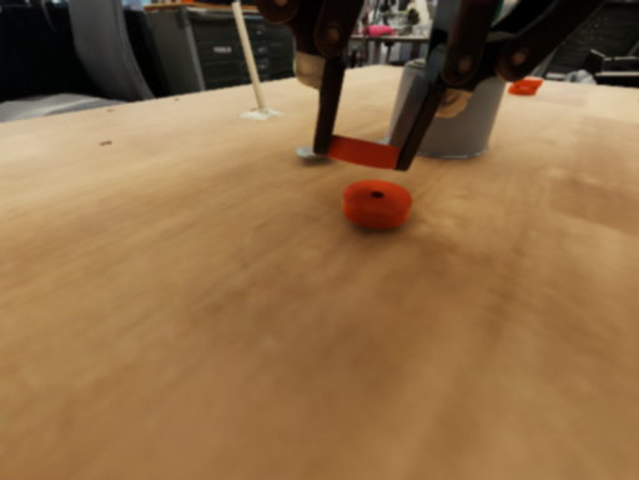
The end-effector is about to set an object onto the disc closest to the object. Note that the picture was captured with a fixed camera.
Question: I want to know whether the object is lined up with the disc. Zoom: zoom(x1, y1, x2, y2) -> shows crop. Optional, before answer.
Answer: zoom(230, 100, 430, 300)
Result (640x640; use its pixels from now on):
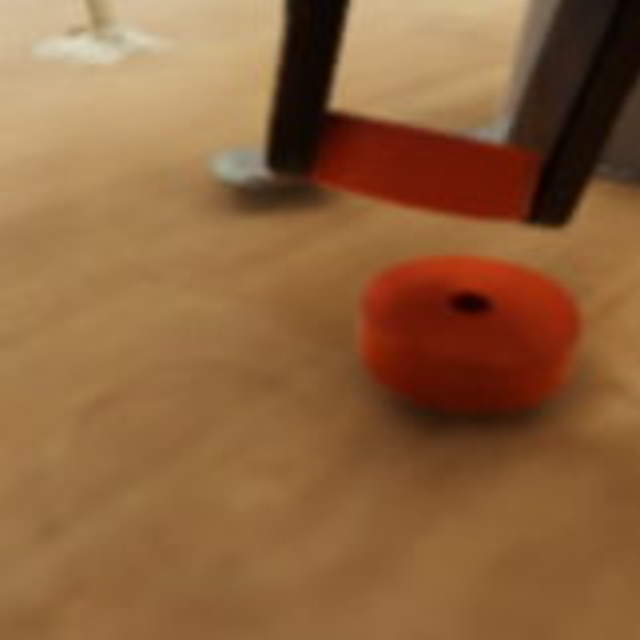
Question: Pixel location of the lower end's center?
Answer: (409, 198)
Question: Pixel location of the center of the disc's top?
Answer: (470, 302)
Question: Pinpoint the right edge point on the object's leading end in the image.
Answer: (526, 223)
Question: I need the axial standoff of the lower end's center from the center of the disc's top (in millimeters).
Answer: 18 mm
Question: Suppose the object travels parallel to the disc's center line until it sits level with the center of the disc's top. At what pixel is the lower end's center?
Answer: (399, 299)
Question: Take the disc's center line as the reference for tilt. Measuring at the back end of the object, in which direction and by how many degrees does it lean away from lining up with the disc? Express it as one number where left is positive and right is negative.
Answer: -6.9°
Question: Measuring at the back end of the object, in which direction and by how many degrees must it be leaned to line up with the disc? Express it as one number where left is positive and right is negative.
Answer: +6.9°
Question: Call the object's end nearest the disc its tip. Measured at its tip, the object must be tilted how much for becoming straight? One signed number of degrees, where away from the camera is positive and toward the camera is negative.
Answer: +18.6°
